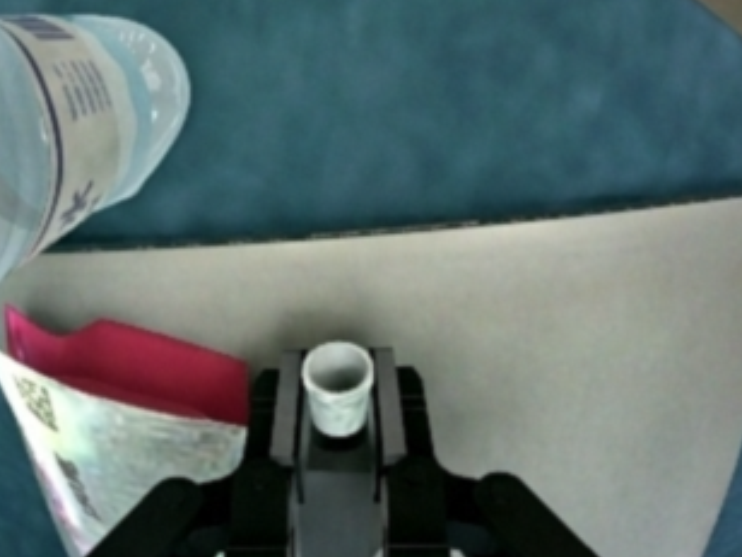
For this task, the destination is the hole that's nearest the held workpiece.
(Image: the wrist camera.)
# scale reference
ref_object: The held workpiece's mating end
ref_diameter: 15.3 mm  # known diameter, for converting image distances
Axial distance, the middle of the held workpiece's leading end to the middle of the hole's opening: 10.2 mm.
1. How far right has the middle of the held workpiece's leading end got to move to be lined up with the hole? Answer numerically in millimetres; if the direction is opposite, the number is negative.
0
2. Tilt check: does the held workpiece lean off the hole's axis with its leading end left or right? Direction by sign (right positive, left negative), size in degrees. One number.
1
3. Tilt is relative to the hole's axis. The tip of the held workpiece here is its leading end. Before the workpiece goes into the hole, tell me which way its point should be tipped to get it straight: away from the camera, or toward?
Toward
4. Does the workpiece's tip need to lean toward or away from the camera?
It needs to lean toward the camera.
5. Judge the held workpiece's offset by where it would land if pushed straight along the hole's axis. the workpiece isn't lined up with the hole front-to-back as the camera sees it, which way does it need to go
back, away from the camera
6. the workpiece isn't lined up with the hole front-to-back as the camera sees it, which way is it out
forward, toward the camera
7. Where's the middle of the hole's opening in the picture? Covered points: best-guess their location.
[338, 434]
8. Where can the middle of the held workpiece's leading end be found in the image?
[339, 416]
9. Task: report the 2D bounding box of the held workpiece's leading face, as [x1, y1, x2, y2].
[312, 394, 366, 439]
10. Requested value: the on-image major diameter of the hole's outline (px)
60 px
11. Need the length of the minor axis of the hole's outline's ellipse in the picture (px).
35 px
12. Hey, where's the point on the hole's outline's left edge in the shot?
[308, 434]
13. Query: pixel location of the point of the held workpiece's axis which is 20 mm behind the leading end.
[338, 372]
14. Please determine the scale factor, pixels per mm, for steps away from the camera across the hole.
2.1
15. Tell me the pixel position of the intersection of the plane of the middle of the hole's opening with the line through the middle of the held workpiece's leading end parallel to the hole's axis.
[339, 445]
